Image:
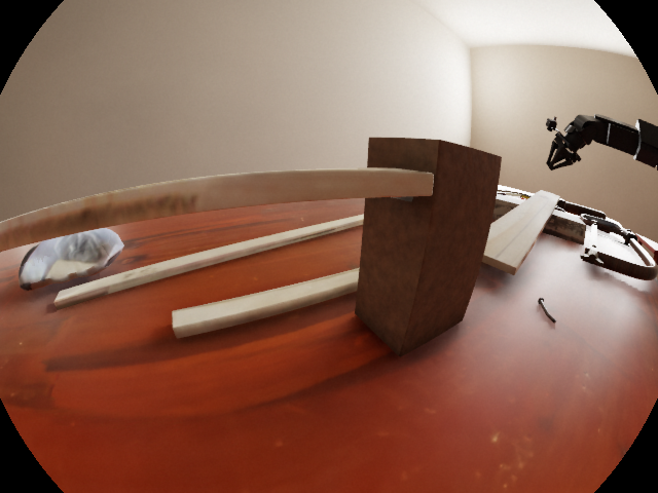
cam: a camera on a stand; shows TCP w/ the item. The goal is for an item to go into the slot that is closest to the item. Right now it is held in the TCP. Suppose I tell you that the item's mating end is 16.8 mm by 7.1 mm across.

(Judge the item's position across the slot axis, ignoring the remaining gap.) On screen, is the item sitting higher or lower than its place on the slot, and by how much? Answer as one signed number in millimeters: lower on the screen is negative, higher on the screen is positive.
+1.5 mm
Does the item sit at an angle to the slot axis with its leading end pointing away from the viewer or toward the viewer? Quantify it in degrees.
toward, 3 degrees
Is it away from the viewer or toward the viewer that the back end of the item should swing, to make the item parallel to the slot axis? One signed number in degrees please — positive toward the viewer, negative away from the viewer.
3
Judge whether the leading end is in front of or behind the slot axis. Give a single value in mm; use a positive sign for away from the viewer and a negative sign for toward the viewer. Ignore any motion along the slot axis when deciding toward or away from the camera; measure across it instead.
-9.3
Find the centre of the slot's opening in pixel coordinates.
[393, 186]
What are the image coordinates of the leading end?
[413, 181]
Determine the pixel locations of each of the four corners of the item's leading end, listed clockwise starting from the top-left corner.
[396, 168], [435, 173], [433, 196], [395, 187]
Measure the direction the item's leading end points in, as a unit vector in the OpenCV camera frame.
[0.91, -0.13, 0.40]
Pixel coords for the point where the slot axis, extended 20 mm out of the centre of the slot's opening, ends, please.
[340, 187]
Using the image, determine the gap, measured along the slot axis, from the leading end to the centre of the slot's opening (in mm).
0.3 mm
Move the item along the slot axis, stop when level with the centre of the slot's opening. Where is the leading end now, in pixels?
[414, 181]
